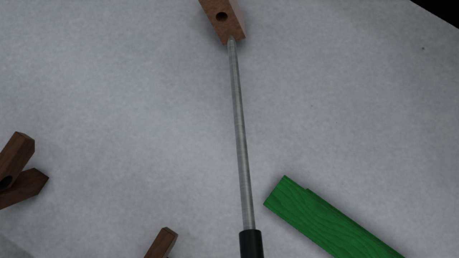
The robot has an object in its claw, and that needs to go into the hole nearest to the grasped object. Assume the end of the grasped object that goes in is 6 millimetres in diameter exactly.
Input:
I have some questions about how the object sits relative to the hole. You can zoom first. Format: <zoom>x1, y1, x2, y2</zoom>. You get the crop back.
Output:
<zoom>190, 0, 290, 100</zoom>
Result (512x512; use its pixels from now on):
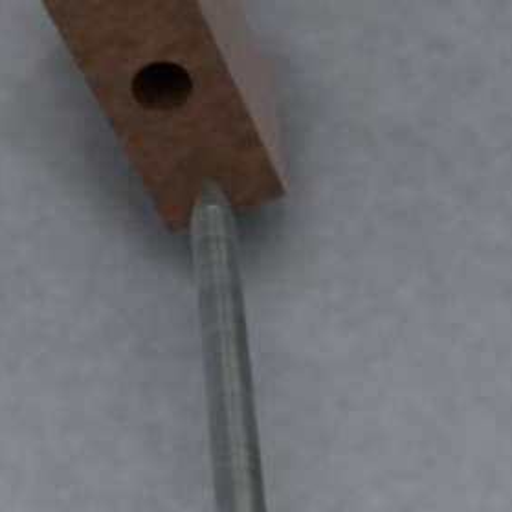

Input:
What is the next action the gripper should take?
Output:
Shift the object 5.3 mm to the left and 3.4 mm nearer to the camera. Then guide it straight in.
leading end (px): [209, 186]
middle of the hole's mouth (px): [162, 86]
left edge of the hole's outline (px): [131, 89]
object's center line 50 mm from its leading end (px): [236, 471]
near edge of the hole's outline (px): [159, 61]
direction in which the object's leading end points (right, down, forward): [-0.06, -0.83, 0.55]
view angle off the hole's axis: 39 degrees
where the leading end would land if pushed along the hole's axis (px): [201, 102]
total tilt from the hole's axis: 0 degrees
